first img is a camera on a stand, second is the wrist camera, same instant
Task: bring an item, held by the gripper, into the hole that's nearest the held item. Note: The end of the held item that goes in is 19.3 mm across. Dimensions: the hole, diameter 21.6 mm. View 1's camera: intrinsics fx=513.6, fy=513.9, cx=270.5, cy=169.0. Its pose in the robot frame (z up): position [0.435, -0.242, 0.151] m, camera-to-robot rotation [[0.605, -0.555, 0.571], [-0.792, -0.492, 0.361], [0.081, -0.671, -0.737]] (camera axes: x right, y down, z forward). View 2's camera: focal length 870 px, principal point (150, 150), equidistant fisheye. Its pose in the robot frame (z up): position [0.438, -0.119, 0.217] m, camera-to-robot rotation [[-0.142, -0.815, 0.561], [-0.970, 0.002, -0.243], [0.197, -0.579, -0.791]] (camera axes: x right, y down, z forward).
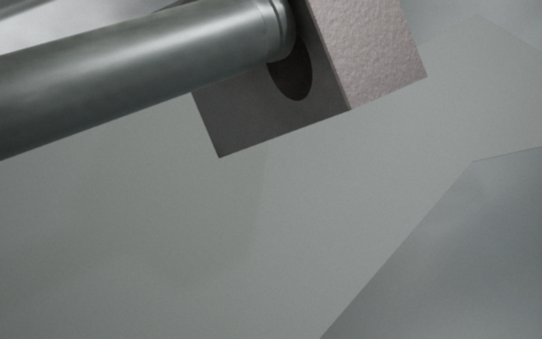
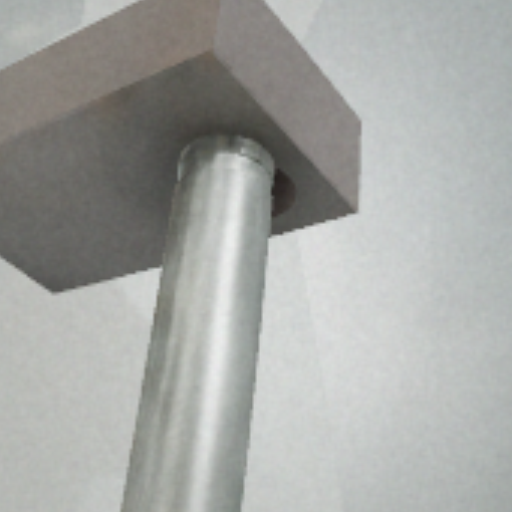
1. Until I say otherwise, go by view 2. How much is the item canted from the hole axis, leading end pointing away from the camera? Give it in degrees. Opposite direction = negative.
0

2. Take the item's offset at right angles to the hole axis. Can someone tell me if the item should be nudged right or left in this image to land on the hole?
It should be nudged right.

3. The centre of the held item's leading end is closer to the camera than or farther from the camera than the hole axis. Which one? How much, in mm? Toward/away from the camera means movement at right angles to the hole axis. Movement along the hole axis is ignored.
closer, 9.7 mm

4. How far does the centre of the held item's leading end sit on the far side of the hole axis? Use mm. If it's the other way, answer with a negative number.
-9.7
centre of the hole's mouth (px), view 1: (286, 61)
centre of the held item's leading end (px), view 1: (274, 20)
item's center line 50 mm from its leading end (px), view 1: (85, 81)
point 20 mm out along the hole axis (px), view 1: (221, 84)
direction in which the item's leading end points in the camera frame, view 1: [0.81, -0.38, 0.44]
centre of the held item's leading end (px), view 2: (227, 161)
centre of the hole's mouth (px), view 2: (245, 190)
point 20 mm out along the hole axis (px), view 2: (235, 271)
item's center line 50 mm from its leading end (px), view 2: (198, 391)
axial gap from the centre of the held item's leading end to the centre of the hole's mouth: 0.3 mm
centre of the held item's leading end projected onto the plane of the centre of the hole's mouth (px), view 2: (227, 160)
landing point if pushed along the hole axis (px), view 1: (275, 20)

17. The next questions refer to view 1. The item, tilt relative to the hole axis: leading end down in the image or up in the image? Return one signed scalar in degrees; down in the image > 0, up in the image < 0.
-1
